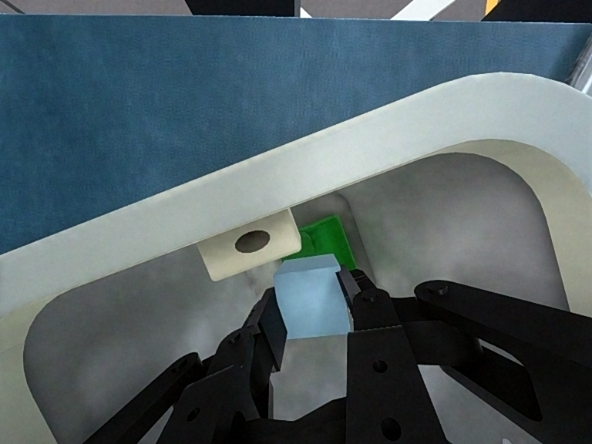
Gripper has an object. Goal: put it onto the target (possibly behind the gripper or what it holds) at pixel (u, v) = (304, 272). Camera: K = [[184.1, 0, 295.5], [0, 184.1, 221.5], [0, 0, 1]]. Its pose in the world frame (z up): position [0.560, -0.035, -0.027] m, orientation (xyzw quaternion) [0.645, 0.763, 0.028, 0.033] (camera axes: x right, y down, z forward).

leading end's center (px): [312, 280]
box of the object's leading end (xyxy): [284, 253, 341, 307]
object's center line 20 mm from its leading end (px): [311, 291]
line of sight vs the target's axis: 20 degrees
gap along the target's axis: 1.71 cm
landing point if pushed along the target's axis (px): [310, 272]
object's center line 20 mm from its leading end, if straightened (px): [314, 294]
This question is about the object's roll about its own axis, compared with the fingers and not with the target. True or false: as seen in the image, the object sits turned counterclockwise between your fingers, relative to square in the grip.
False
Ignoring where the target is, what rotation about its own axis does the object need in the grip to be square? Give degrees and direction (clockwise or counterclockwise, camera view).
11° counterclockwise
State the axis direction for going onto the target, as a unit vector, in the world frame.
[0.00, 0.00, -1.00]
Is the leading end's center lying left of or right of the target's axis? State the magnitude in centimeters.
0.48 cm right
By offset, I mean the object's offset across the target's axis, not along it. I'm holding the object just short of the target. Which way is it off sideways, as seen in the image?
Right.
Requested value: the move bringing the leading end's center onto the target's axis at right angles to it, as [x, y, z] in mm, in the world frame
[1.3, -4.6, 0.0]
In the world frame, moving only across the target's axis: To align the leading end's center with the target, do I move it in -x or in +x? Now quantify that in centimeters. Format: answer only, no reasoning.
0.13 cm +x
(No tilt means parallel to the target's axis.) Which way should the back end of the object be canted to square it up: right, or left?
It should be canted right.
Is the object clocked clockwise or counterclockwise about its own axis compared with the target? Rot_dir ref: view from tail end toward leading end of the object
clockwise
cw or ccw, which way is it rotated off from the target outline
cw
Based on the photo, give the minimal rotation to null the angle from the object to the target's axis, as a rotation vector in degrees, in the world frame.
[-6, 4, 0]
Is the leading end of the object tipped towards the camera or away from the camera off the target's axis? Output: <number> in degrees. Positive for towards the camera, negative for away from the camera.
-5
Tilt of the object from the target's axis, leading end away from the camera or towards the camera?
away
